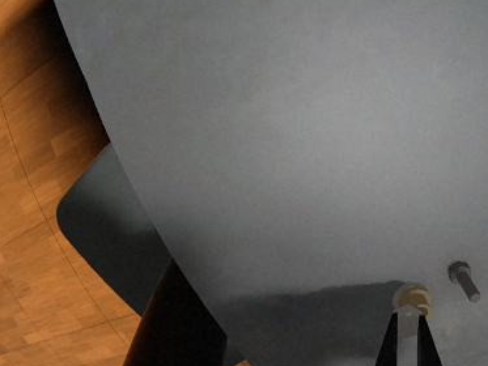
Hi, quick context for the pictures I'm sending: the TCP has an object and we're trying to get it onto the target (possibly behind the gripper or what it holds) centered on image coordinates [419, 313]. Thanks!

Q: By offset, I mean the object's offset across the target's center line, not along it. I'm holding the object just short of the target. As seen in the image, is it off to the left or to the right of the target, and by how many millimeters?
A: To the left, 5.1 mm

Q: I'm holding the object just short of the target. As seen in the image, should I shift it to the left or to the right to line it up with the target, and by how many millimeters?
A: To the right, 5.1 mm

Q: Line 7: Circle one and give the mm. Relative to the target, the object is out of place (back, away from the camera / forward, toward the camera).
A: Forward, toward the camera, 3.3 mm

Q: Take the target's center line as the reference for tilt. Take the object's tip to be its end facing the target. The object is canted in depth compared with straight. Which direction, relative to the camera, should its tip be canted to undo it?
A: Toward the camera

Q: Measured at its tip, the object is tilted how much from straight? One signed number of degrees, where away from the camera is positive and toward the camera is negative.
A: +8°

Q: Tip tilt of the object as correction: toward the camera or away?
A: As correction, the tip should be tilted 8° toward the camera.

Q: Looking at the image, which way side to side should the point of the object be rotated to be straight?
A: Left

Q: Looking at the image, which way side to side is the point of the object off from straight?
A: Right
